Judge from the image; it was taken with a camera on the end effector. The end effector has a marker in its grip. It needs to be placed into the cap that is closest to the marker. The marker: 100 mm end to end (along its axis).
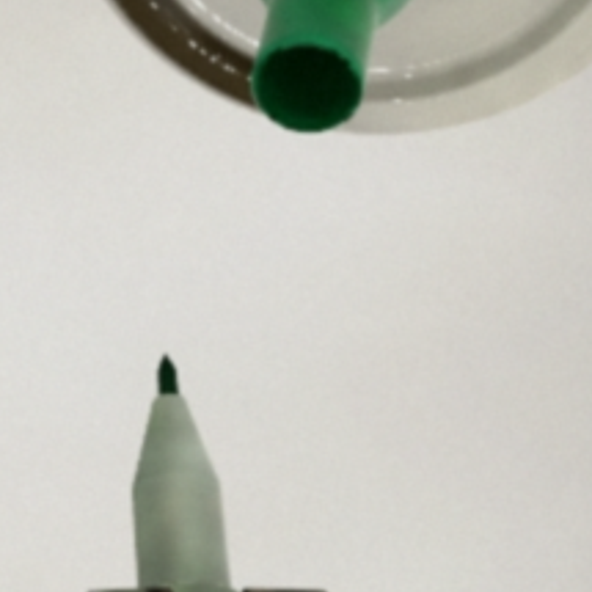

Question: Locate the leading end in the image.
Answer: [165, 351]
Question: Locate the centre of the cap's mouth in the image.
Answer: [306, 87]
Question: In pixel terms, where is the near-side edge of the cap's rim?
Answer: [317, 46]
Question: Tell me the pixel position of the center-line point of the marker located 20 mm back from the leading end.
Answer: [181, 549]
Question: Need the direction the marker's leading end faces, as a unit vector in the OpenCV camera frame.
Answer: [-0.02, -0.89, 0.45]
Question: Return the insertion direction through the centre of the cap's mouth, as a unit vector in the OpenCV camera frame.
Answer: [0.26, -0.61, 0.75]
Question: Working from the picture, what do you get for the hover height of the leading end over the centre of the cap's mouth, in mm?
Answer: 18.1 mm
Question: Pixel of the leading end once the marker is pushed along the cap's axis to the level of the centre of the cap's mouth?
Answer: [194, 240]
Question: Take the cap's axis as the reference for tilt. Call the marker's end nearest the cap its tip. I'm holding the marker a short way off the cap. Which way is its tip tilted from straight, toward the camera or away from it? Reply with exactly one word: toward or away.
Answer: toward
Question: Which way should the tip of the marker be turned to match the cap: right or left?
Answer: Right
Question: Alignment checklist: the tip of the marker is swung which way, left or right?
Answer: left
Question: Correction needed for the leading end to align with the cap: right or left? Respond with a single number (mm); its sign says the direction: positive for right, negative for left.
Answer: +7.3
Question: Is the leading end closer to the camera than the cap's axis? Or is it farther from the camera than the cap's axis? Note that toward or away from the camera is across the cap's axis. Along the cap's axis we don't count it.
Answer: farther
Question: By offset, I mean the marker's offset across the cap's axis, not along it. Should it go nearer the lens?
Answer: Yes
